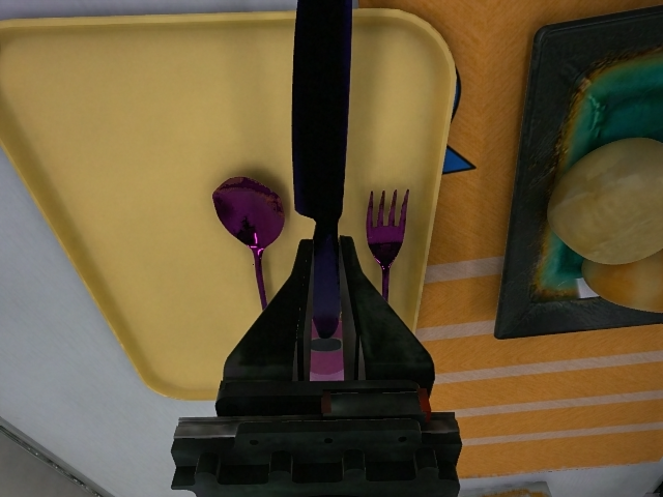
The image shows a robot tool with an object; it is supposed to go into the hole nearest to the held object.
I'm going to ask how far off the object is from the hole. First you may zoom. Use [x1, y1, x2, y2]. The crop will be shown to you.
[280, 250, 390, 360]
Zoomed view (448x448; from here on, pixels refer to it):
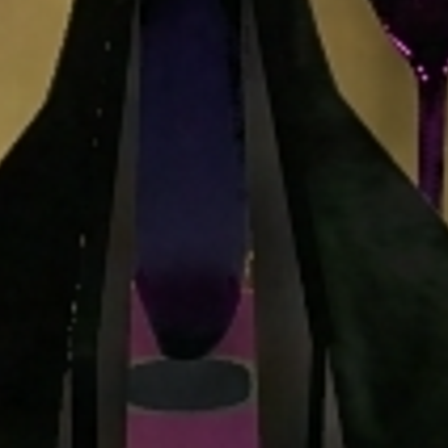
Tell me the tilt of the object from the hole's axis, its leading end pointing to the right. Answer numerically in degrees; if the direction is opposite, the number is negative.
-2
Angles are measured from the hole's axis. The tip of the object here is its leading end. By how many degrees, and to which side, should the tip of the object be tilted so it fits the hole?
2° to the right
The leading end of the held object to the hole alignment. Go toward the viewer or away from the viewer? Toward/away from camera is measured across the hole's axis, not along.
Toward
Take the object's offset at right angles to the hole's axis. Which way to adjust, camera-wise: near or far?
Near.
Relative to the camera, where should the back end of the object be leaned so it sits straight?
Toward the camera
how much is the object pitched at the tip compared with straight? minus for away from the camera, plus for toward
+2°
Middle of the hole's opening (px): (185, 384)
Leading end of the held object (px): (185, 353)
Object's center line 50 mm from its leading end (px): (183, 176)
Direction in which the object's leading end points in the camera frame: [-0.01, 0.61, 0.79]
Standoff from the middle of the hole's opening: 0 mm
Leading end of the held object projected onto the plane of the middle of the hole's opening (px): (185, 354)
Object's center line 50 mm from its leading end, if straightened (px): (171, 191)
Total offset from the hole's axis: 5 mm
